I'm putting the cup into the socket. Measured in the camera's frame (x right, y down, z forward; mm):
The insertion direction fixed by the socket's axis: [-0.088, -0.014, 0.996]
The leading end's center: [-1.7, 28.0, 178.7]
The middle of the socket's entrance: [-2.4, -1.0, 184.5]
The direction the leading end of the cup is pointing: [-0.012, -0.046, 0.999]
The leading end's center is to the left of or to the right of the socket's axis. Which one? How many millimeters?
0.1 mm right
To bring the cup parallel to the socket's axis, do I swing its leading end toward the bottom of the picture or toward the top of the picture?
Down
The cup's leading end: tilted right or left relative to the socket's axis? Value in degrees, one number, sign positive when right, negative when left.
4
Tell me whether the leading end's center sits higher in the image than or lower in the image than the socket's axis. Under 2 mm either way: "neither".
Lower
